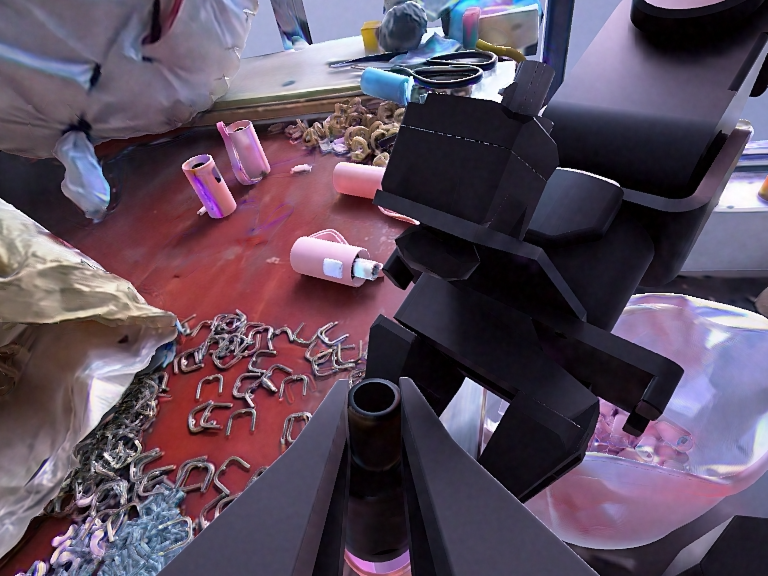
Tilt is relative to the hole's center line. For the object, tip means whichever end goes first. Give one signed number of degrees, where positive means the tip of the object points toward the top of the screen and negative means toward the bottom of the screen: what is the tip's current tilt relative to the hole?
-15

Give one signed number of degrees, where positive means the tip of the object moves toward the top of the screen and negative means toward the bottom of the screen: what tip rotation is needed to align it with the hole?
15

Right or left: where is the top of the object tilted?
right
